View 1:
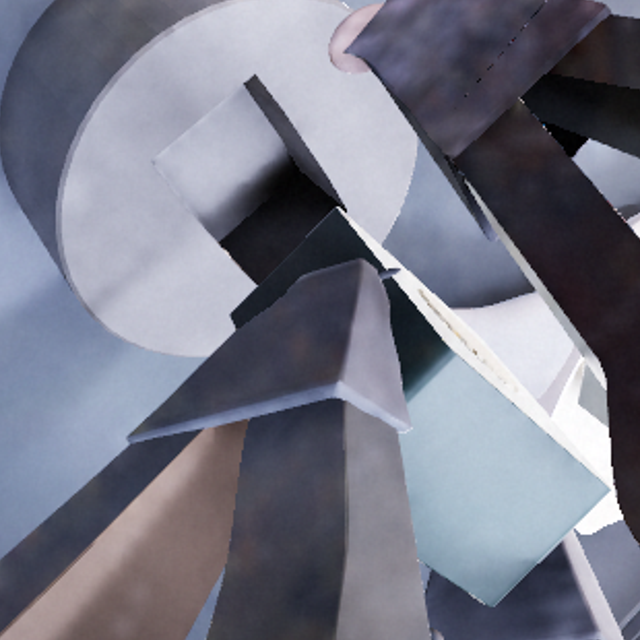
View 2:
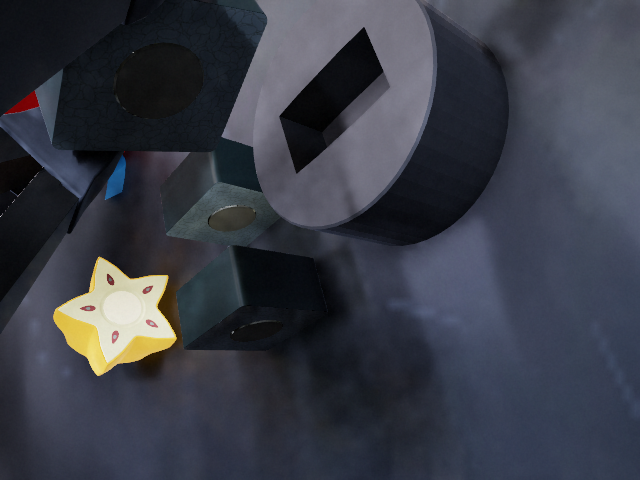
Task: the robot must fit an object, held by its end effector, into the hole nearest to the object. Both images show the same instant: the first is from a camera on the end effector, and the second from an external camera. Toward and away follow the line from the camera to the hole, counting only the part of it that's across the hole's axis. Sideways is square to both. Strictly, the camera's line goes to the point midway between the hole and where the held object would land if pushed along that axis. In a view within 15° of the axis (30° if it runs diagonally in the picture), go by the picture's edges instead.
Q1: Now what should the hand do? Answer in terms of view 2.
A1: Tilt the object's rear end 14.0° up in the image, pivoting on its leading end. Roll it 10.0° clockwise, as seen from its rear end. Move the object 0.8 mm up in the image and 4.3 mm farther from the camera. Then guide it straight in.

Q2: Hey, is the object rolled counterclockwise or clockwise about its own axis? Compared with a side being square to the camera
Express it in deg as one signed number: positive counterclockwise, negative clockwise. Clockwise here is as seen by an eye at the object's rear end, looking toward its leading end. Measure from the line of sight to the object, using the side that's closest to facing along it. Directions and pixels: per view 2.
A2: -32.2

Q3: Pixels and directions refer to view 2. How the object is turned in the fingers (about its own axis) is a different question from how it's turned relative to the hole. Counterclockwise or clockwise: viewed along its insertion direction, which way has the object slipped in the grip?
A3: It has slipped counterclockwise in the grip.

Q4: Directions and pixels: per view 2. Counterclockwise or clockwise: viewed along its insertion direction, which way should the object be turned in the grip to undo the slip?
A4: It should be turned clockwise in the grip.

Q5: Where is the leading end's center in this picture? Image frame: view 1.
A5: (361, 323)

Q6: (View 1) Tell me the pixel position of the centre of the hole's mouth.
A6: (258, 188)

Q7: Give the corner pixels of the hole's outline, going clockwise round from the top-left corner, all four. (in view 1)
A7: (148, 163), (257, 71), (350, 209), (258, 291)

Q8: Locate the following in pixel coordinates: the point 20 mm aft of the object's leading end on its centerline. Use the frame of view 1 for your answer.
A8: (416, 404)

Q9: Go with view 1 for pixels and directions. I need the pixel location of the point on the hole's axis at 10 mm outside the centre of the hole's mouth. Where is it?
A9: (285, 214)

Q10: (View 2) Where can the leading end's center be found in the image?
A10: (223, 61)

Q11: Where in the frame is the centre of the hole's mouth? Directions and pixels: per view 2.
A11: (329, 103)

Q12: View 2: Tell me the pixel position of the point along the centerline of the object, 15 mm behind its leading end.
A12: (160, 53)

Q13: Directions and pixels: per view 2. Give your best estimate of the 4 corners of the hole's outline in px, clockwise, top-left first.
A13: (363, 25), (391, 88), (296, 175), (278, 115)

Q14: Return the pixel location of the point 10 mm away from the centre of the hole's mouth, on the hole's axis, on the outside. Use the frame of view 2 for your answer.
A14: (302, 91)

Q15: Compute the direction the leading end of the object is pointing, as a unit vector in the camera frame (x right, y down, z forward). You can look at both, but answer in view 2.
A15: [0.79, -0.08, 0.61]

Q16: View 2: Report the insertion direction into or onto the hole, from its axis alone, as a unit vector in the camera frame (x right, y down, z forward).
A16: [0.72, 0.14, 0.68]

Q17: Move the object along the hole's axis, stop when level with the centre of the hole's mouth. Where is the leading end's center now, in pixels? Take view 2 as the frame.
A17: (337, 109)

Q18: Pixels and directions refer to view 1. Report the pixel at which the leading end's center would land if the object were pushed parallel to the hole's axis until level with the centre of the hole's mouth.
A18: (245, 209)
